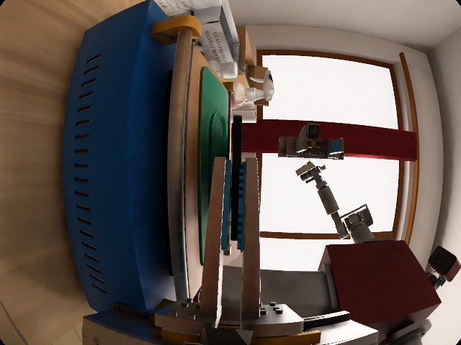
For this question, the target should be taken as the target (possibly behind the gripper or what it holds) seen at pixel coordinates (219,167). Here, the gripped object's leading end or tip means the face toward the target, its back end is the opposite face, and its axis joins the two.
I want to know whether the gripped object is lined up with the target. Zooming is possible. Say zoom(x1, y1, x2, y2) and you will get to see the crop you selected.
zoom(130, 70, 330, 270)
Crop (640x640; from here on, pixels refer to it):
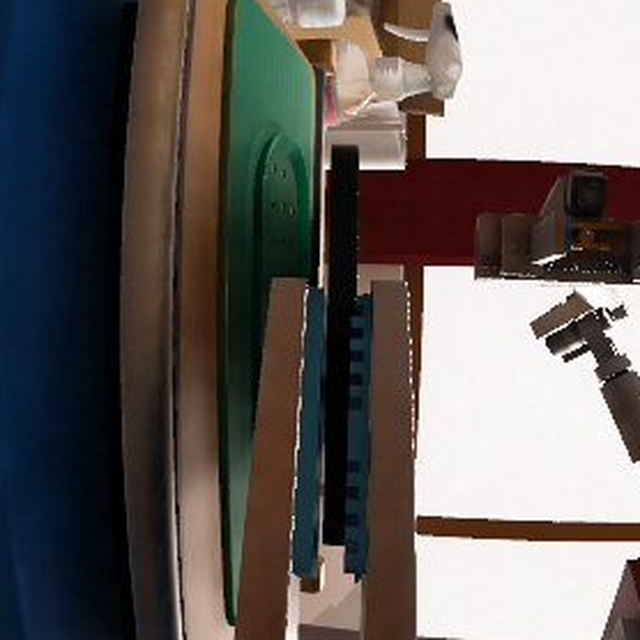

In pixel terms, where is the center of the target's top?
[288, 311]

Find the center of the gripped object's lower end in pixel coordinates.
[338, 312]

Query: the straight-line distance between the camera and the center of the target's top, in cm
18.5 cm

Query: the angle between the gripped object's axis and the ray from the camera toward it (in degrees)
88.7

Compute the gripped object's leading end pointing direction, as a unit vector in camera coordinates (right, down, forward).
[-1.00, -0.03, 0.05]

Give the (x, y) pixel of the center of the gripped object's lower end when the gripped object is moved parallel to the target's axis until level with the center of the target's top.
[290, 310]

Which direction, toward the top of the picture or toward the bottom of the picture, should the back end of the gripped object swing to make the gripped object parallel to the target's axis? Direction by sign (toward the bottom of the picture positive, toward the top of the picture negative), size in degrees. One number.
0.5

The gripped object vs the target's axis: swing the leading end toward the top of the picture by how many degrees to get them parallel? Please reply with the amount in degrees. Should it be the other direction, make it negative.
0.5

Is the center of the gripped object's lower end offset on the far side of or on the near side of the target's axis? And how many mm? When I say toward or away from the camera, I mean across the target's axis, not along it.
Unclear from this view: probably between 3.0 mm to the near side and 8.0 mm to the far side. I'd look again from closer, or from another side.

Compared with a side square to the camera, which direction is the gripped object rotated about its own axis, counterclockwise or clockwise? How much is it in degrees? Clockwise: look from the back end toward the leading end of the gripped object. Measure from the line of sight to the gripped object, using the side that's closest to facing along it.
5.6° counterclockwise

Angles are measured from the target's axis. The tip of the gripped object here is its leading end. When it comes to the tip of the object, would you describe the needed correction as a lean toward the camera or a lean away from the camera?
Away

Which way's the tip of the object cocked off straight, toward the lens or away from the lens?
Toward

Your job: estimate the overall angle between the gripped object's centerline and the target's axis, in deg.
9.2
